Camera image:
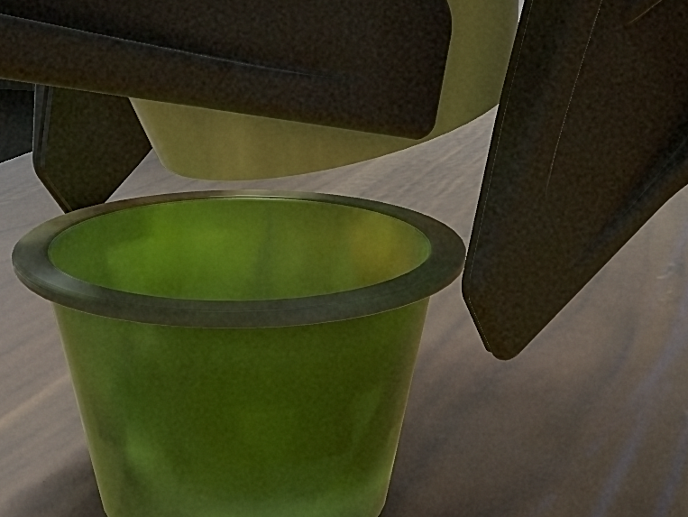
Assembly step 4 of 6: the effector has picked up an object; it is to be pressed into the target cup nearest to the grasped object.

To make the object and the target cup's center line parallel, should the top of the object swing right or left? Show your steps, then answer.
Leading end at (334, 114)
10 mm back along its center line: (316, 28)
If it were straight, that would be at (335, 24)
The difference has a component of 19.8 px left
At about 8.79 px/mm, that's 19.8 / 8.79 = 2.3 mm
Its top leans asin(2.3 / 10) = 13° that way, so its leading end points right
Answer: right
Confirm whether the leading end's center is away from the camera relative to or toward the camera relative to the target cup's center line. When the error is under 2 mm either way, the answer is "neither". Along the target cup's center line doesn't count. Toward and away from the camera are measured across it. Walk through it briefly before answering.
Leading end at (334, 114), target cup at (240, 240)
Gap along the axis ≈ 16.3 mm
Pushed straight in, it lands at (332, 249)
Its miss has a component of 9.2 px toward the camera
Scale that way ≈ 2.18 px/mm
Offset = 9.2 / 2.18 = 4.2 mm
Answer: toward
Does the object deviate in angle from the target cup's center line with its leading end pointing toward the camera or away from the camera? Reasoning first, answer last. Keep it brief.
If it were straight, the object would be seen about 80° from end-on
It's seen about 75° from end-on
Its top leans 80 - 75 = 5° toward the camera, so its leading end points away from the camera
Answer: away
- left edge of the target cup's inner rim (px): (51, 240)
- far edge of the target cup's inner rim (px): (245, 195)
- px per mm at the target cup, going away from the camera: 2.1
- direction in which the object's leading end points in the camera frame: [0.22, 0.86, 0.47]
